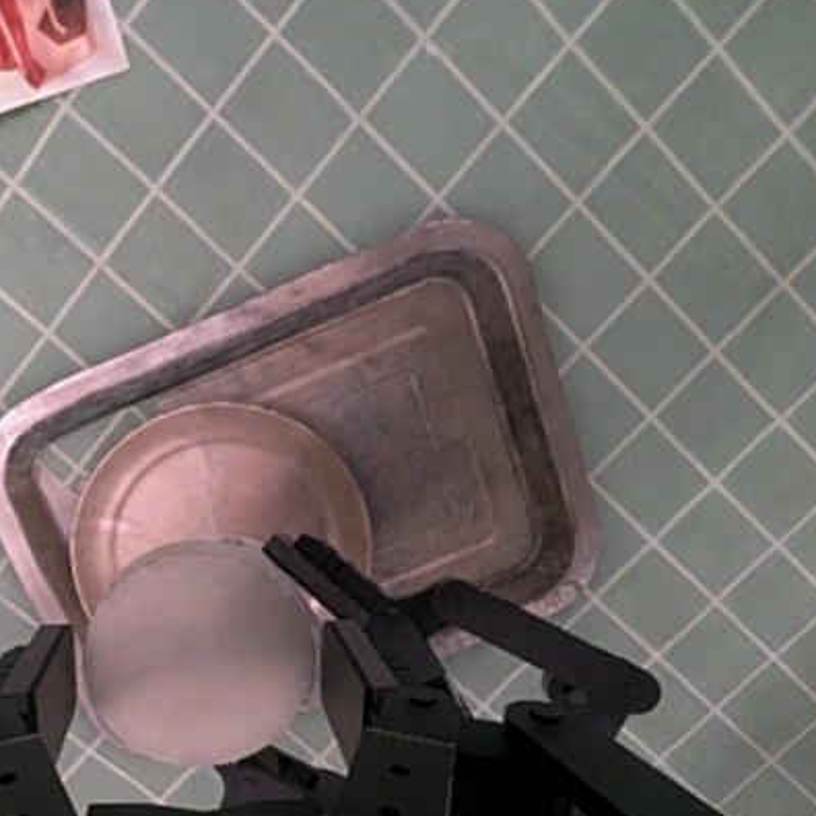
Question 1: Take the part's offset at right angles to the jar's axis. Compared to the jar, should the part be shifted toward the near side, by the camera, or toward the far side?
Toward the far side, 10 mm.

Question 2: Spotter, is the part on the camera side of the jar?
Yes

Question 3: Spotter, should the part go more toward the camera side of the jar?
No

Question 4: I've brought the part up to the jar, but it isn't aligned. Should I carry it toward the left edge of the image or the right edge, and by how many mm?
The right edge, 7 mm

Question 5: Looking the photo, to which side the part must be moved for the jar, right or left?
Right
